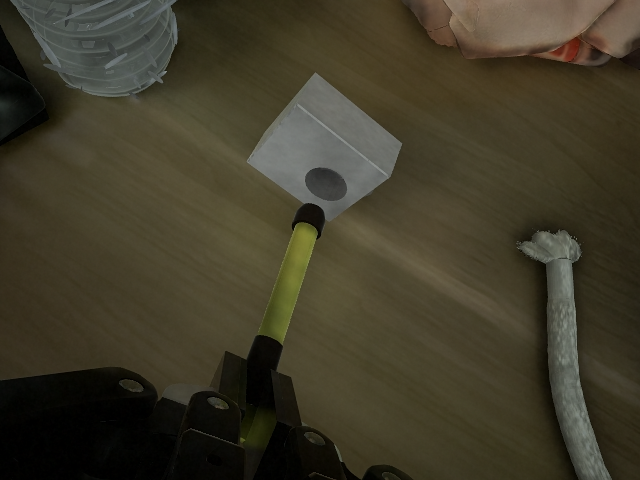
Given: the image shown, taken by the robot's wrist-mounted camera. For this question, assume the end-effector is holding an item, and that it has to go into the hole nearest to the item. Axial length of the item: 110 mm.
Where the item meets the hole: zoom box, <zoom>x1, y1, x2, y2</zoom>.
<zoom>220, 120, 450, 350</zoom>
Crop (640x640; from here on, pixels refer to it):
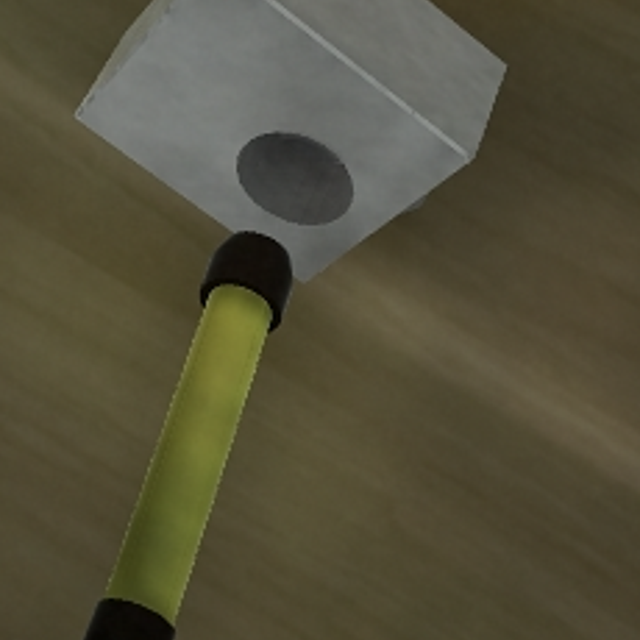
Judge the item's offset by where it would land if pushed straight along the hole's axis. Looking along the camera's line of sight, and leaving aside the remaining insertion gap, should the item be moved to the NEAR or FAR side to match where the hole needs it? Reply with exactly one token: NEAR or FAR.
FAR
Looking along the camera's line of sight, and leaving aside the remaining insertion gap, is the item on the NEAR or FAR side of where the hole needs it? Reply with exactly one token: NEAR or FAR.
NEAR
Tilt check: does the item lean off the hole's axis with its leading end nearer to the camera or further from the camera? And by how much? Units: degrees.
Nearer, 3 deg
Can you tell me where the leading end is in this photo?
(258, 256)
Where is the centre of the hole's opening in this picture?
(294, 179)
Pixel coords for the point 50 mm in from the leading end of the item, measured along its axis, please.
(116, 574)
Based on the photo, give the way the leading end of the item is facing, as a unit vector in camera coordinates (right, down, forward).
[0.32, -0.77, 0.55]
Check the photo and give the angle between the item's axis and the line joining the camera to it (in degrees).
54 deg
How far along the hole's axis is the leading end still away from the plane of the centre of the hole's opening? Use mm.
18.4 mm
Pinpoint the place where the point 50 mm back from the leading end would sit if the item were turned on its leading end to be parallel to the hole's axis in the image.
(117, 563)
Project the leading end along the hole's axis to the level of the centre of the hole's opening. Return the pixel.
(299, 165)
